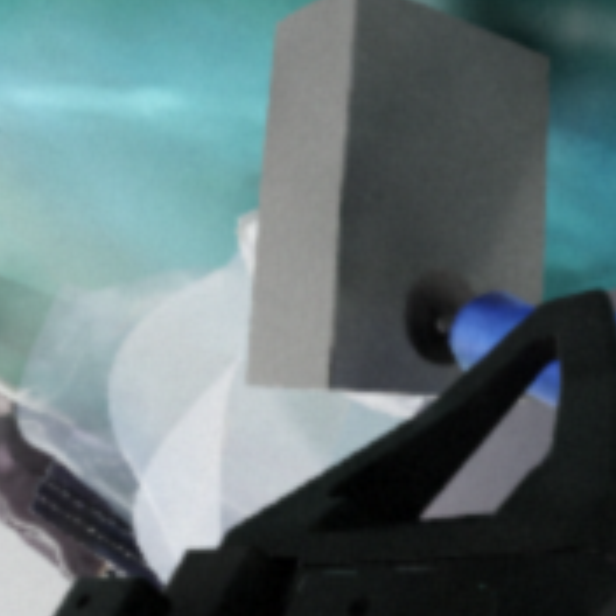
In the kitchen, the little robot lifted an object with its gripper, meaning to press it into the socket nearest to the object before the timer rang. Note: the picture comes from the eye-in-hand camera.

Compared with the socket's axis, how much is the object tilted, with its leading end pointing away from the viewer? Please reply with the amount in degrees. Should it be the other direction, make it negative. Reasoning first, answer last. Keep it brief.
Leading end at (443, 323)
20 mm back along its center line: (491, 336)
If it were straight, that would be at (503, 320)
The difference has a component of 10.4 px toward the viewer
At about 3.18 px/mm, that's 10.4 / 3.18 = 3.3 mm
Its rear end leans asin(3.3 / 20) = 9° that way, so its leading end points away from the viewer
Answer: 9

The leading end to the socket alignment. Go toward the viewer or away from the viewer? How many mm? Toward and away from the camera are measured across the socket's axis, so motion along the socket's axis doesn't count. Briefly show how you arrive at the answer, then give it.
Leading end at (443, 323), socket at (442, 316)
Gap along the axis ≈ 2.5 mm
Pushed straight in, it lands at (436, 323)
Its miss has a component of 6.9 px toward the viewer
Scale that way ≈ 3.1 px/mm
Offset = 6.9 / 3.1 = 2.2 mm
Answer: 2.2 mm away

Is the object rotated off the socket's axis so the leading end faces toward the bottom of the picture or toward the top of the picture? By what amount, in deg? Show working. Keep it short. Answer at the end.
Leading end at (443, 323)
20 mm back along its center line: (491, 336)
If it were straight, that would be at (503, 320)
The difference has a component of 15.3 px toward the bottom of the picture
At about 4.54 px/mm, that's 15.3 / 4.54 = 3.4 mm
Its rear end leans asin(3.4 / 20) = 10° that way, so its leading end points toward the top of the picture
Answer: 10 degrees up

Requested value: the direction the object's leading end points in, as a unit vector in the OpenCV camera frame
[-0.49, -0.17, 0.86]
